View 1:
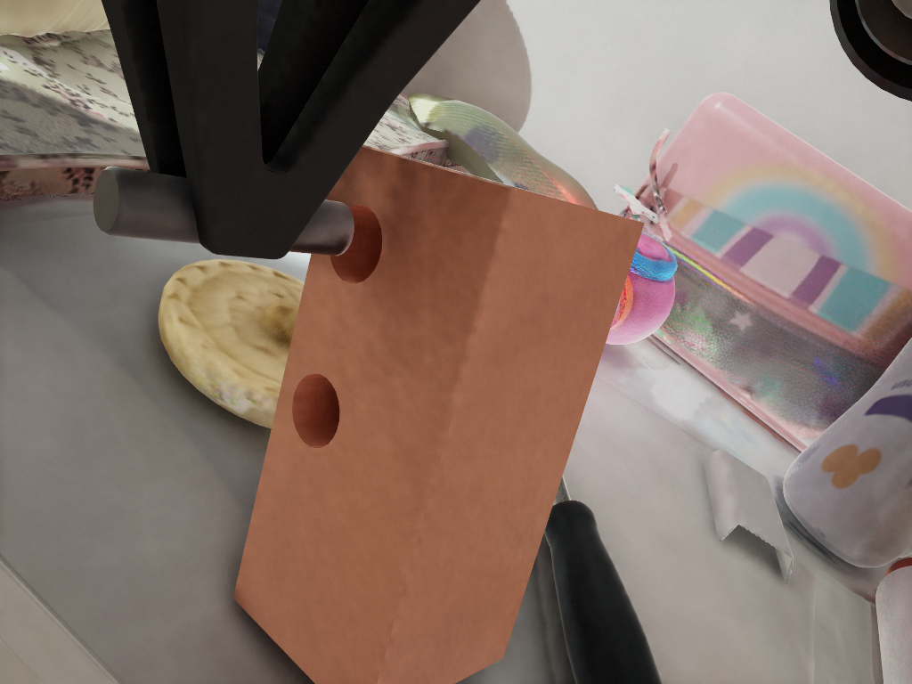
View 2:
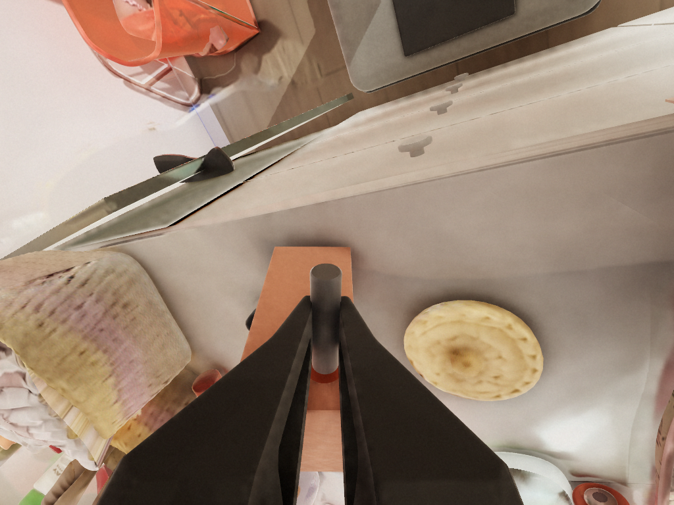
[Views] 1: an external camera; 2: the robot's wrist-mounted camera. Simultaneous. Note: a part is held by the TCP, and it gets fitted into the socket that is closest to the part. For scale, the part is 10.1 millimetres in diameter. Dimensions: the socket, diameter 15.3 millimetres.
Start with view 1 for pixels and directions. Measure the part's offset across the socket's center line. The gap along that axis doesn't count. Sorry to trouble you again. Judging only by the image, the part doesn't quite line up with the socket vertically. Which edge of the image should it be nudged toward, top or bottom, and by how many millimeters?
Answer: Bottom, 2.4 mm
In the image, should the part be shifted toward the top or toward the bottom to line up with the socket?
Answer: Toward the bottom
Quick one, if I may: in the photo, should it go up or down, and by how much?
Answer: Down, 2.4 mm
